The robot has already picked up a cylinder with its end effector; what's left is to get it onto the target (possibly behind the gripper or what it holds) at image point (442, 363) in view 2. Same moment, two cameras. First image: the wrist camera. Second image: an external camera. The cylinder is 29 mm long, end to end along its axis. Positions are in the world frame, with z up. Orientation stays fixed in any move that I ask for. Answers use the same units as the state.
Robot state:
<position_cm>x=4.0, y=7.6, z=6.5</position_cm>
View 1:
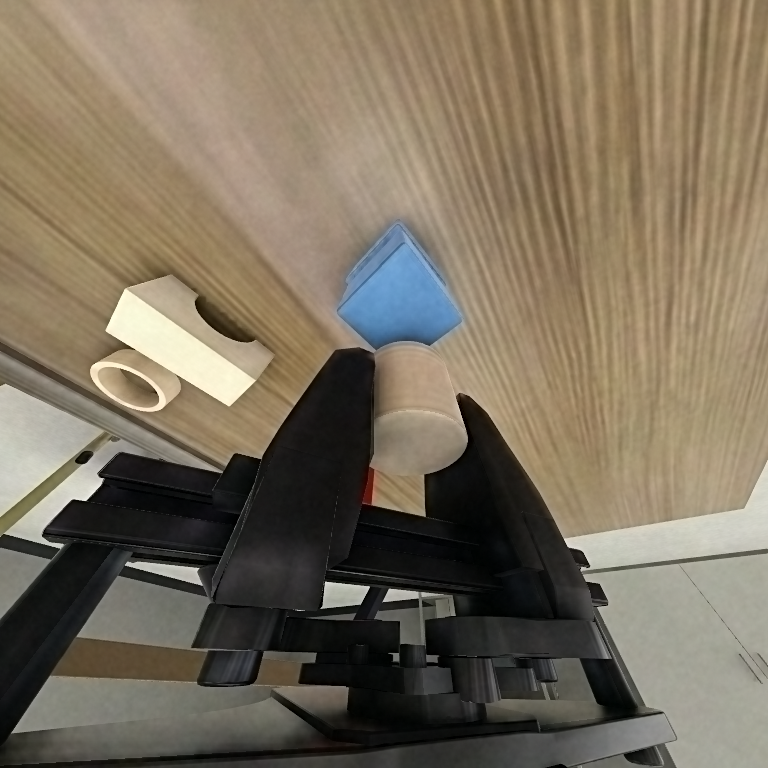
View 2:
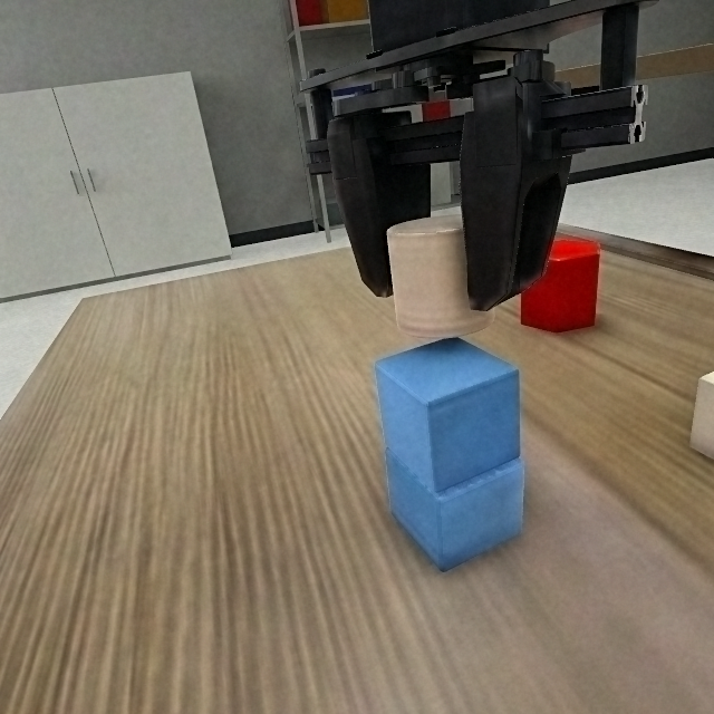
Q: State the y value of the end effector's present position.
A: 7.6 cm
